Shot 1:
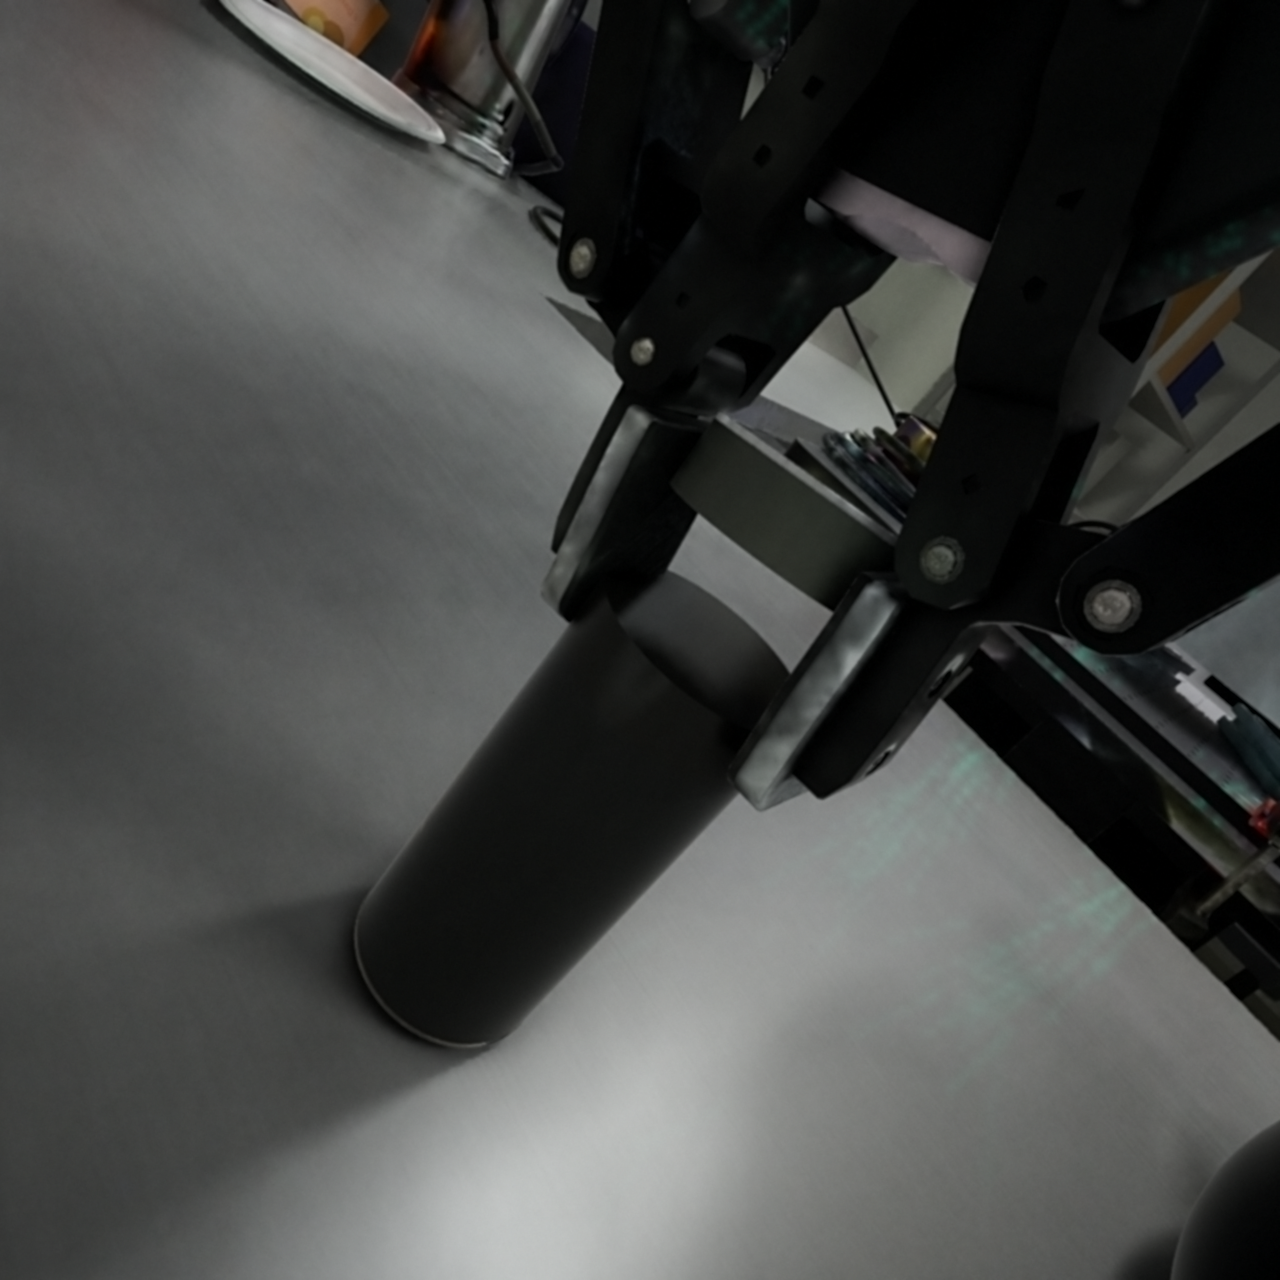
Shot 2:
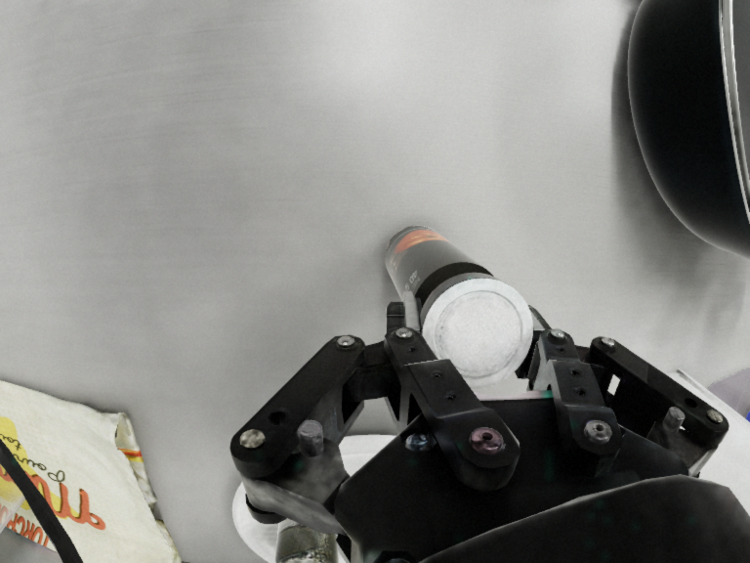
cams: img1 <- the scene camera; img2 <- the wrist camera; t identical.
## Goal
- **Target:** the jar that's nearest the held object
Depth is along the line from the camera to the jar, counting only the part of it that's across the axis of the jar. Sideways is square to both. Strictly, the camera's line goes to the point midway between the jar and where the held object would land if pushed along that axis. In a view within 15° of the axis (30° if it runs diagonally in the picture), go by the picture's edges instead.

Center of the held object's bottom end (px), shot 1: (776, 557)
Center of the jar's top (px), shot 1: (708, 643)
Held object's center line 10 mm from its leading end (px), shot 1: (816, 504)
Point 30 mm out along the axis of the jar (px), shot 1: (829, 498)
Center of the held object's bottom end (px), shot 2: (471, 325)
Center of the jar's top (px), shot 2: (458, 308)
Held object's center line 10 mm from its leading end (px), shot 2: (477, 333)
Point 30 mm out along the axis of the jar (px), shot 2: (483, 340)
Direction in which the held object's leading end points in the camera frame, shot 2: [0.02, -0.17, 0.98]
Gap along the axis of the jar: 18 mm
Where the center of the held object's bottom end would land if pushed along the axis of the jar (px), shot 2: (457, 308)
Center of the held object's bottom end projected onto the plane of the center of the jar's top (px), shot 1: (707, 640)
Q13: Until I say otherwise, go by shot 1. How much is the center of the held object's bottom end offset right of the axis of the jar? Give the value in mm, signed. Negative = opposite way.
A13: 0
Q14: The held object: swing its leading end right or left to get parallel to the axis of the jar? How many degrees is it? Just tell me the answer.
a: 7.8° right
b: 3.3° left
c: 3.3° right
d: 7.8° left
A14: b
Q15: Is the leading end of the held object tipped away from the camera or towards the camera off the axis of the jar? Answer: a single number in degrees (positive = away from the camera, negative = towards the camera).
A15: -9.9
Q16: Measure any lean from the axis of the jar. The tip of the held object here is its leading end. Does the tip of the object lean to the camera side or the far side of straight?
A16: It leans to the camera side, by 9.9°.
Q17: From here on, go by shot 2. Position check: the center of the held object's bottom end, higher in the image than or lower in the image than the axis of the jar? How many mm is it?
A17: 0 mm
